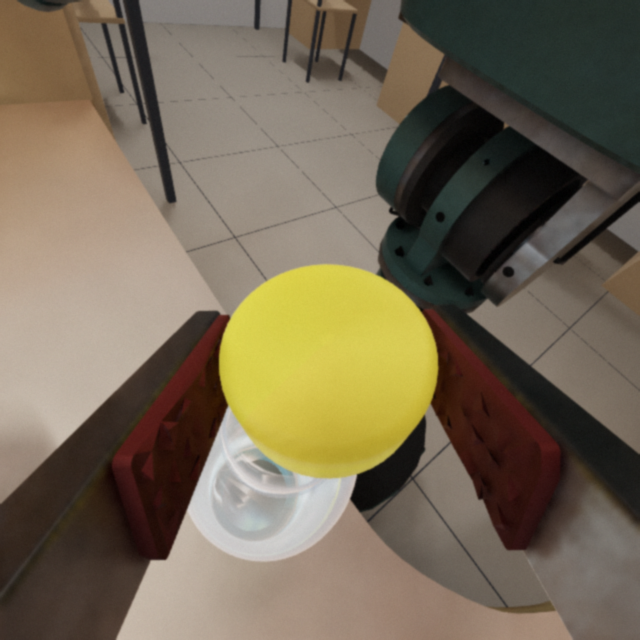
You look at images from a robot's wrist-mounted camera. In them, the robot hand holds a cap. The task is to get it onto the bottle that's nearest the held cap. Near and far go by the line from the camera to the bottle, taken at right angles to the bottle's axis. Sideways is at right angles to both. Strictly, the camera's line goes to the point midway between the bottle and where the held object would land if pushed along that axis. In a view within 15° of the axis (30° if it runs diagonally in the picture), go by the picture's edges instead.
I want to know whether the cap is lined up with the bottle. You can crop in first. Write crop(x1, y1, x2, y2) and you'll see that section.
crop(140, 240, 430, 530)
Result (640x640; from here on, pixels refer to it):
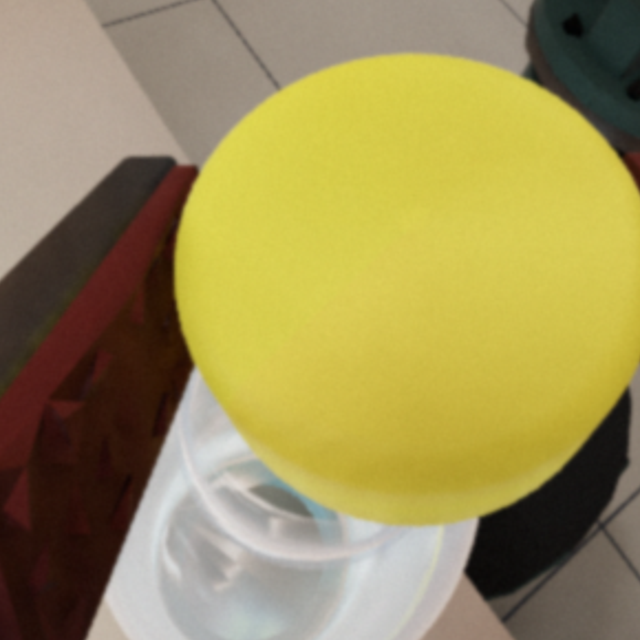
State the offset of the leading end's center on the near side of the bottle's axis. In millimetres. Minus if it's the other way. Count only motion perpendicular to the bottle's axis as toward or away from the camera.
-4
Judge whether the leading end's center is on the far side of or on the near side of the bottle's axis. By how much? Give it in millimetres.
Far side, 4 mm
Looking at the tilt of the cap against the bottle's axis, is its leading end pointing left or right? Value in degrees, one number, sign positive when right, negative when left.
11
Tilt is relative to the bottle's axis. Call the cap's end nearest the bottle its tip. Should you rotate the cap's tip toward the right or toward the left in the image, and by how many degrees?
Toward the left, 11°
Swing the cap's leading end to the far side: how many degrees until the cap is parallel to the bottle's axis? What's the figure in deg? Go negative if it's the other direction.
-6
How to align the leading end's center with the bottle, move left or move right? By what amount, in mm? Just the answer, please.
Left, 4 mm
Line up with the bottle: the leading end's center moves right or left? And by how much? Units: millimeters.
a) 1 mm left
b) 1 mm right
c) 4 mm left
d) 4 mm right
c
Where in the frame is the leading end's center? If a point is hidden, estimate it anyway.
(412, 305)
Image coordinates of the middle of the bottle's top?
(337, 370)
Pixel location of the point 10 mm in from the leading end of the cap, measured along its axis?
(414, 261)
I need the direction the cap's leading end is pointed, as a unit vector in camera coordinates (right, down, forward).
[0.00, 0.54, 0.84]
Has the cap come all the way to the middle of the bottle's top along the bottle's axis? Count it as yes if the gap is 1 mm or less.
No
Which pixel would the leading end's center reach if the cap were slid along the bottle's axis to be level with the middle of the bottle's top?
(380, 360)
